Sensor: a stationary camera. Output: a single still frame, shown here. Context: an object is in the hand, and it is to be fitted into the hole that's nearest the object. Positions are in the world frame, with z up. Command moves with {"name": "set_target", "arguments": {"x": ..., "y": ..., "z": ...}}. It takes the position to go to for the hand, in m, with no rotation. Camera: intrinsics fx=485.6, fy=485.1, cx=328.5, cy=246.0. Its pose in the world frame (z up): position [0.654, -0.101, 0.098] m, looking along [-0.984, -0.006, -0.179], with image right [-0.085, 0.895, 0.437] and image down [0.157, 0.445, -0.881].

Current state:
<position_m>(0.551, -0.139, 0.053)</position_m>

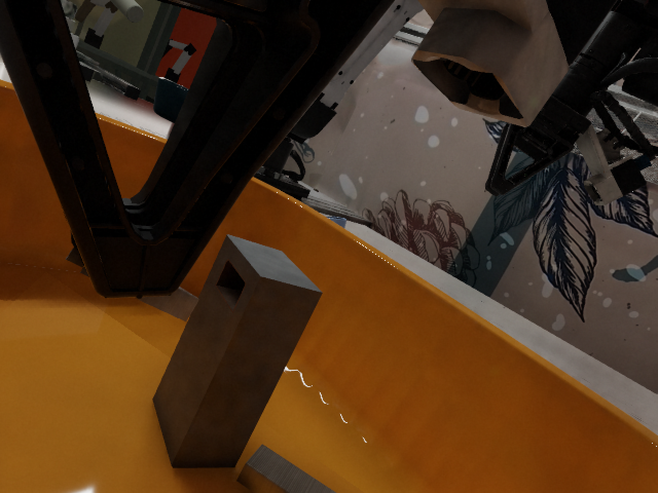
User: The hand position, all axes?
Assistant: (0.551, -0.139, 0.053)
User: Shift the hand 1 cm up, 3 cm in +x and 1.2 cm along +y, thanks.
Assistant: {"name": "set_target", "arguments": {"x": 0.581, "y": -0.127, "z": 0.063}}
